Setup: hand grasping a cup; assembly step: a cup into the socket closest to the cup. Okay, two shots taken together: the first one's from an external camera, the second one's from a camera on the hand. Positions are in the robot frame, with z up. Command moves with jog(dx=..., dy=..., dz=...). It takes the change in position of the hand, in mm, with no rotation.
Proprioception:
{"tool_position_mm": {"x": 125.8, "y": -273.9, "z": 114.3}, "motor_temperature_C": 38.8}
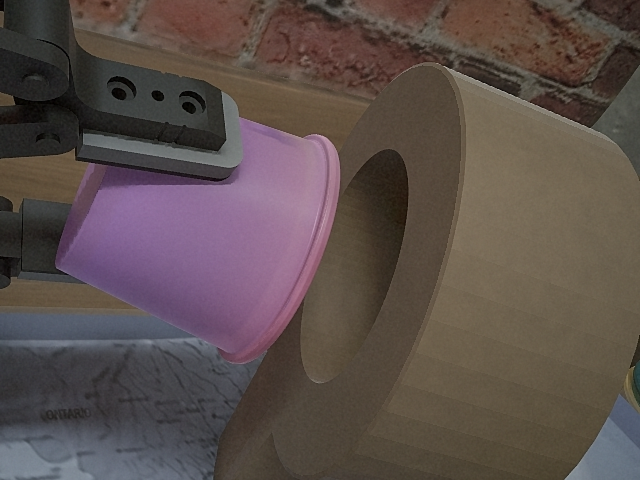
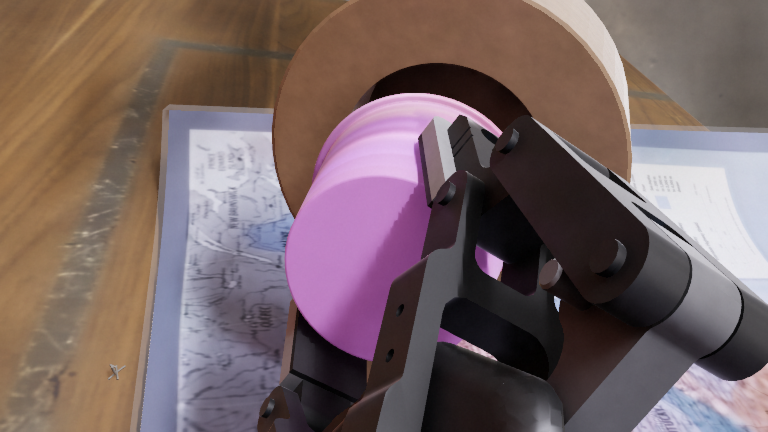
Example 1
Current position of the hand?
{"x": 125.8, "y": -273.9, "z": 114.3}

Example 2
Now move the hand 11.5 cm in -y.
jog(dx=0.0, dy=-115.0, dz=0.0)
